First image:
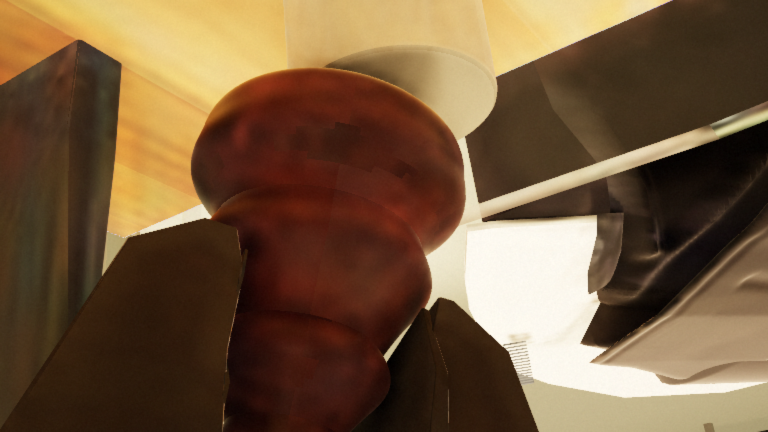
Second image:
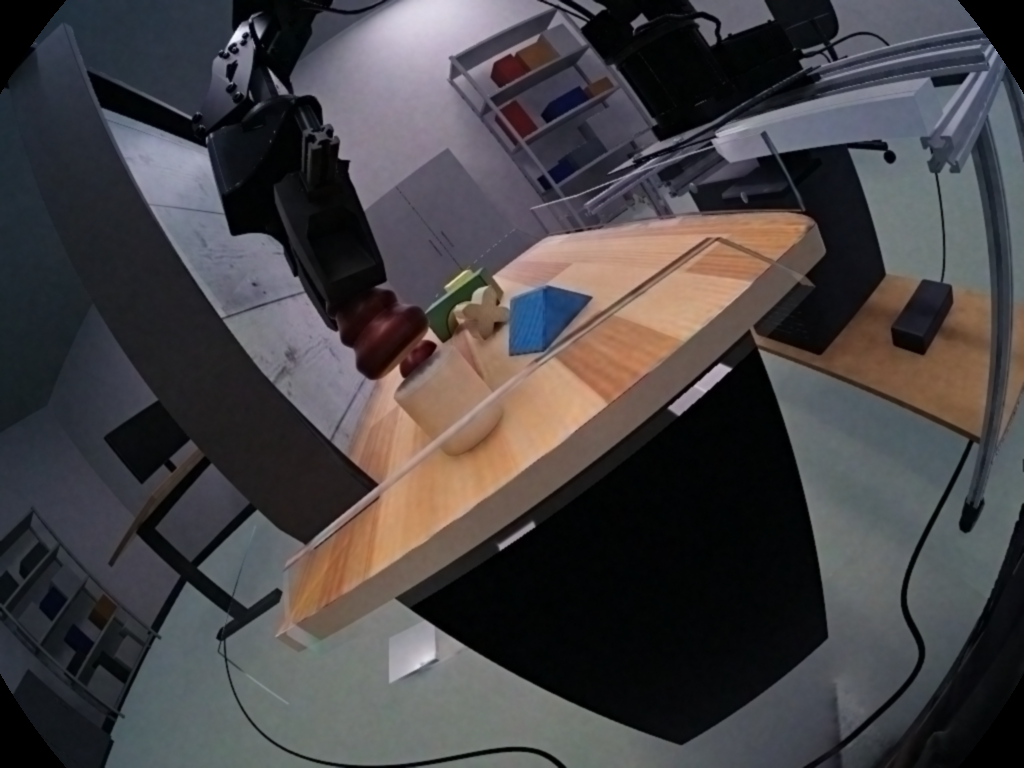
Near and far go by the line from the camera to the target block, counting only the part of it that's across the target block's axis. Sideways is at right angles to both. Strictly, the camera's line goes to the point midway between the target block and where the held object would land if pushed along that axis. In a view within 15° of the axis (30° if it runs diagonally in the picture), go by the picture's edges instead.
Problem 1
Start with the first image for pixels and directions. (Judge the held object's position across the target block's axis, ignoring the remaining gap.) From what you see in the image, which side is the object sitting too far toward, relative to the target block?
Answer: The left
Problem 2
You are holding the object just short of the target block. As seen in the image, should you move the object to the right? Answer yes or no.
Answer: Yes
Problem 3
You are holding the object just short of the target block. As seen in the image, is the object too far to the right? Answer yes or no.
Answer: No
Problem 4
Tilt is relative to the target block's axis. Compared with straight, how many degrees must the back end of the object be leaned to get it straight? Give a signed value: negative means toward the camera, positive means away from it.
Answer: +7°
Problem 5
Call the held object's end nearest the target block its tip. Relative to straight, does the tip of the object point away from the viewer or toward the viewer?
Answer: away
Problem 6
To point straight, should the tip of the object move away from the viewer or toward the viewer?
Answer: toward
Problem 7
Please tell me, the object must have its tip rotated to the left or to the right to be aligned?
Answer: To the left.
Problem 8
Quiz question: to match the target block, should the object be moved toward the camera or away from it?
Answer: Away from it
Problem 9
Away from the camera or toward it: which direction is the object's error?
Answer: Toward the camera.
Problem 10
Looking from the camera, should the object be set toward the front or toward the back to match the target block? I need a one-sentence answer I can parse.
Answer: It should be set toward the back.
